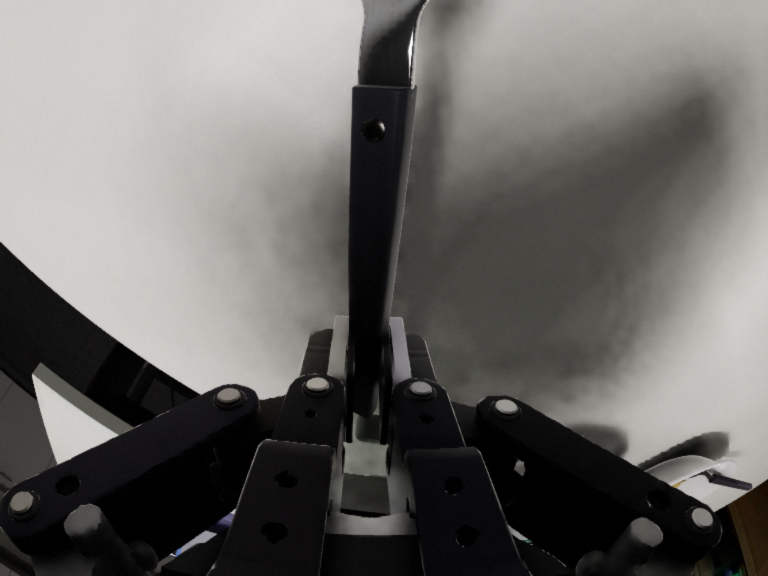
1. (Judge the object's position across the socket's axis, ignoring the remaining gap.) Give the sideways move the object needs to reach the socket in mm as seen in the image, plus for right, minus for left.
+4.6 mm
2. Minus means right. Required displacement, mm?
-4.6 mm
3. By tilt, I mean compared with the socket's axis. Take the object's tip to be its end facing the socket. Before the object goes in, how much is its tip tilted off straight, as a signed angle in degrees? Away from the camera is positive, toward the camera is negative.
+4°
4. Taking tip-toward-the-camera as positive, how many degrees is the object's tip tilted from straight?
-4 degrees
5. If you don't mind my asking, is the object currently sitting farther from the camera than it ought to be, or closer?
farther
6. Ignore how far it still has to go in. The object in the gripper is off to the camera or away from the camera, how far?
Away from the camera, 5.1 mm.
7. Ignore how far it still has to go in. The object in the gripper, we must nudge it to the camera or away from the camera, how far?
To the camera, 5.1 mm.
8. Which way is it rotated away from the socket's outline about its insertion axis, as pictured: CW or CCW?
CW
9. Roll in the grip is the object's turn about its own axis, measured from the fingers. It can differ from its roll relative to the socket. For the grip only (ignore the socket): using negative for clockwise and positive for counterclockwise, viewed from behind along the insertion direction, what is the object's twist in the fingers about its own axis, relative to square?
-27°
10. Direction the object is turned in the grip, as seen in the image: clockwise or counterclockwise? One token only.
clockwise
